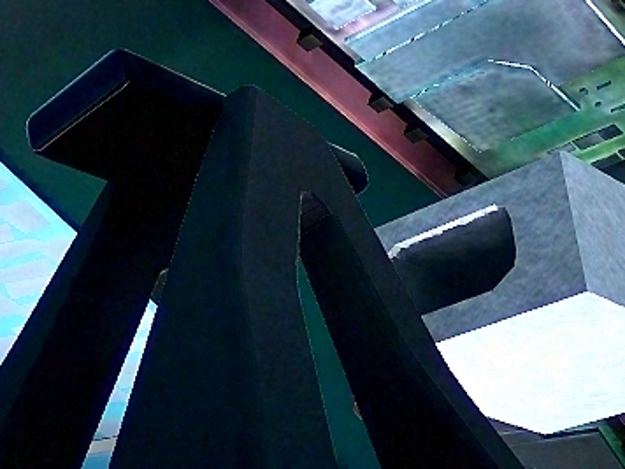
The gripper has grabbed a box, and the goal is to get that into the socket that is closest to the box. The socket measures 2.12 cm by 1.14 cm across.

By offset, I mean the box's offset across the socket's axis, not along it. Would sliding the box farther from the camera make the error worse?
Yes

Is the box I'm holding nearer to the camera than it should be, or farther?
It's farther than it should be.

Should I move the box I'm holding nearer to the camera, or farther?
I should move it nearer.

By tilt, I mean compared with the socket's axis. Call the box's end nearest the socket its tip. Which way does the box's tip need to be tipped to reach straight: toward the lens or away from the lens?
Toward the lens, by 5°.

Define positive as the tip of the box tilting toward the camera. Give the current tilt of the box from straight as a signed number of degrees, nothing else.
-5

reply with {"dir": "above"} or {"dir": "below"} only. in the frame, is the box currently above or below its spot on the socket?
{"dir": "above"}

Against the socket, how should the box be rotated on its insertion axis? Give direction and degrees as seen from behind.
Clockwise 12°

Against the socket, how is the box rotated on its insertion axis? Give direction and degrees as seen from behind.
Anticlockwise 12°

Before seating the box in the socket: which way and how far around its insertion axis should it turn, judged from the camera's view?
clockwise 12°

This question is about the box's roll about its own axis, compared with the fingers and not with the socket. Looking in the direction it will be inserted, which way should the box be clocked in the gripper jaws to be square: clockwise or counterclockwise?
Clockwise

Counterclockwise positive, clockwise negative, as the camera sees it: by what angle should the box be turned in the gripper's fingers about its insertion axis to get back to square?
-6°

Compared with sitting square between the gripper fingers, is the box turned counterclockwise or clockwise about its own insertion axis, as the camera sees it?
Counterclockwise
